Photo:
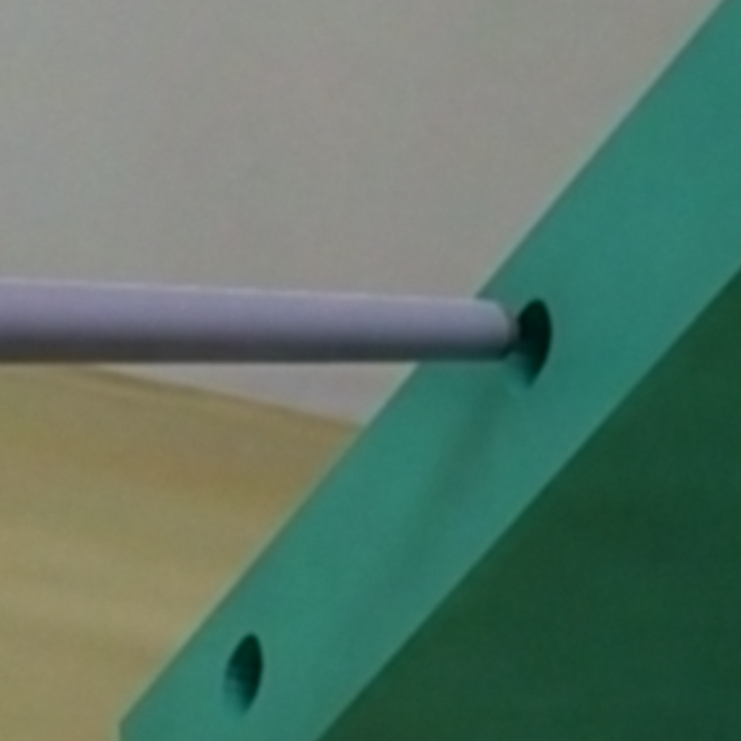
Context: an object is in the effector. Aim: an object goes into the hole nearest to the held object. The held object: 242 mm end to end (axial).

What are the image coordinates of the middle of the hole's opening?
(526, 347)
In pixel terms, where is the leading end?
(500, 331)
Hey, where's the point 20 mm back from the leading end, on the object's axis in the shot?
(276, 327)
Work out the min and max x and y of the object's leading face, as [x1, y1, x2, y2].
[479, 301, 521, 362]
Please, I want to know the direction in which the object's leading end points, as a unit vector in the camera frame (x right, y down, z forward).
[0.78, 0.01, 0.63]
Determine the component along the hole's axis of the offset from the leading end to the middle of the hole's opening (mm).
2.1
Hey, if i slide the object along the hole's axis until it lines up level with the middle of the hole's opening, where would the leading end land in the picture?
(527, 339)
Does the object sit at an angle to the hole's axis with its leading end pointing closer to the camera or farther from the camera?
Farther
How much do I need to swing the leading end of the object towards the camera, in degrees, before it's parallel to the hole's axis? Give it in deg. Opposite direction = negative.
19
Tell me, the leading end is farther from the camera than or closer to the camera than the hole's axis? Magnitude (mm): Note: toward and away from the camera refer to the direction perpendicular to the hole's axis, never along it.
0.2 mm farther
